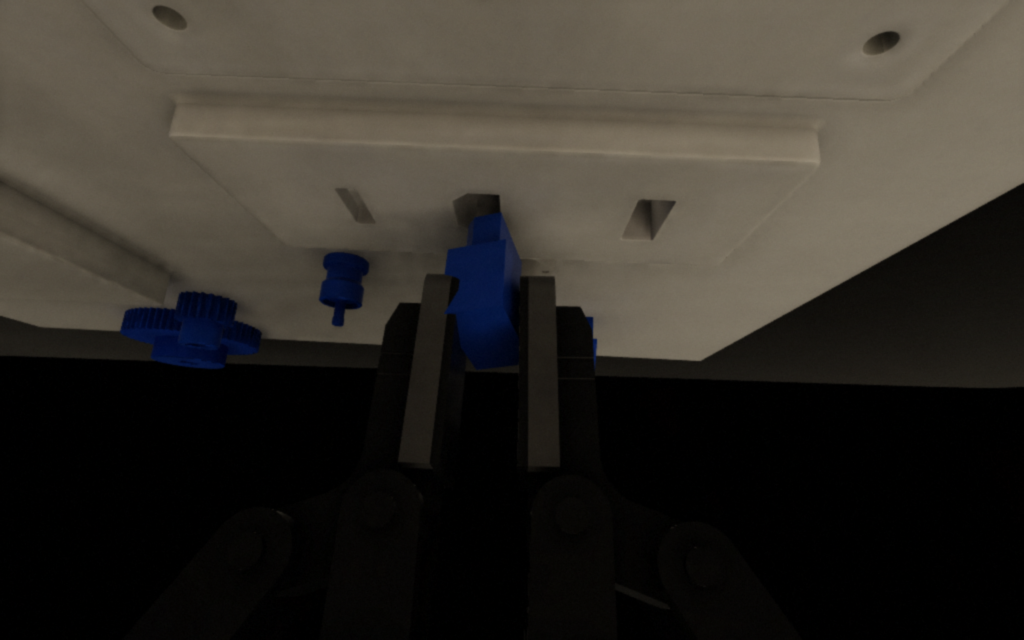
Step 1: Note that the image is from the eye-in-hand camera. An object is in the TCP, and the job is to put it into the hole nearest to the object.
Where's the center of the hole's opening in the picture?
[477, 215]
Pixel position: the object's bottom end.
[494, 241]
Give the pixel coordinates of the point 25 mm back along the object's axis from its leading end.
[488, 335]
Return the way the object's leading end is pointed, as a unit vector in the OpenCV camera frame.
[0.03, -0.82, 0.57]
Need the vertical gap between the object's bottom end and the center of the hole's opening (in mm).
5.5 mm
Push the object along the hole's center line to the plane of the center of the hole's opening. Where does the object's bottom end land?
[496, 219]
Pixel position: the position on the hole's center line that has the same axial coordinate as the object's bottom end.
[476, 237]
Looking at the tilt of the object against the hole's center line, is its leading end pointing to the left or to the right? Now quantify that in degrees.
0 deg
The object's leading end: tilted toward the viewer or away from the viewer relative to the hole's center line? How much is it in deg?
Away, 20 deg
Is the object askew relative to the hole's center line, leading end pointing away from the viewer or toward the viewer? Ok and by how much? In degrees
Away, 20 deg
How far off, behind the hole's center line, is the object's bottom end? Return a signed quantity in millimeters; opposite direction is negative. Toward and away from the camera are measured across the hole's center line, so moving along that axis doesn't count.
1.4
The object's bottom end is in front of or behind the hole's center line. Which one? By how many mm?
Behind, 1.4 mm
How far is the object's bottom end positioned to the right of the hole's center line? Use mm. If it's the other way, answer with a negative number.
4.2
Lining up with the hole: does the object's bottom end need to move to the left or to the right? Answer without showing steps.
Left
